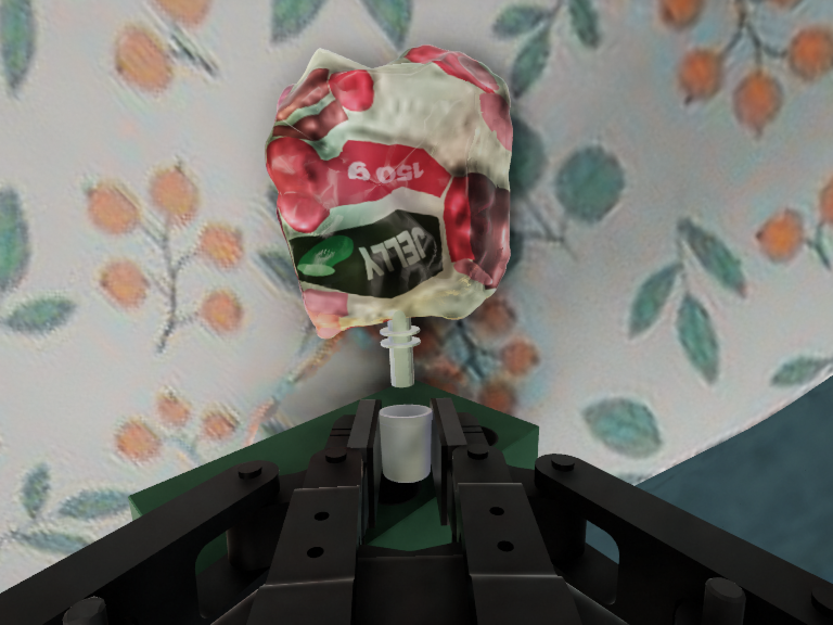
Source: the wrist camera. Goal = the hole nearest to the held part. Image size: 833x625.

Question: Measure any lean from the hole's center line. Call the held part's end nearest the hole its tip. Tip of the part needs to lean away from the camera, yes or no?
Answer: Yes
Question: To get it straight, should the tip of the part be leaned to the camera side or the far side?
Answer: Lean it 13° to the far side.
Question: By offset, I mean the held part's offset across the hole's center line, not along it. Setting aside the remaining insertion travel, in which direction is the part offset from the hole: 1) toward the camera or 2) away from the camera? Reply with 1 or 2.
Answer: 2
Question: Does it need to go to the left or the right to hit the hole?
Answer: left
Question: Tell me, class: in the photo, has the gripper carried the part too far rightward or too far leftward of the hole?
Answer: It has carried it too far rightward.
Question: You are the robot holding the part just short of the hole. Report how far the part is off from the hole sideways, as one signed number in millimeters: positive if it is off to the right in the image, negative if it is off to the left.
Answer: +4.3 mm
